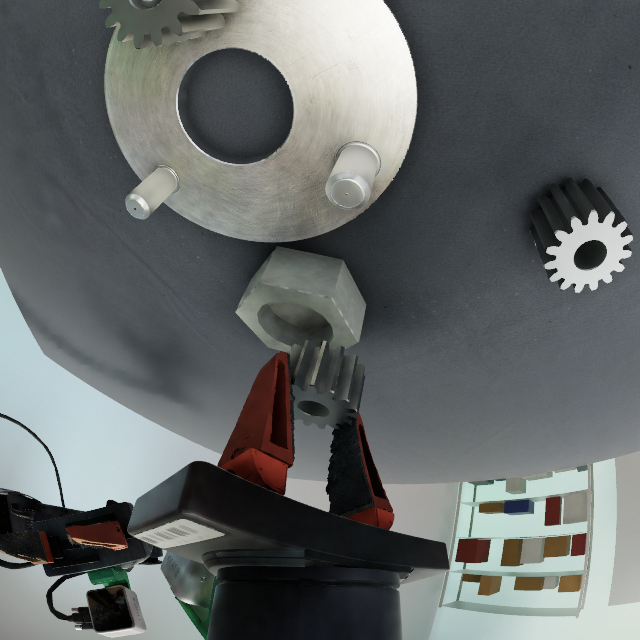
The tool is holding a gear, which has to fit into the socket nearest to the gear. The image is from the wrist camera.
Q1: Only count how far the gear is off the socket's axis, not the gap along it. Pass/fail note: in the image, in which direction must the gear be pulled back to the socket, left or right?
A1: Left

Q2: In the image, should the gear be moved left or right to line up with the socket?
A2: Left

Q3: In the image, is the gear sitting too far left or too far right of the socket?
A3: Right

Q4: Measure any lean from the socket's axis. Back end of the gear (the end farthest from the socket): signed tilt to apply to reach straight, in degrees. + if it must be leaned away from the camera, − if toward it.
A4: 7°
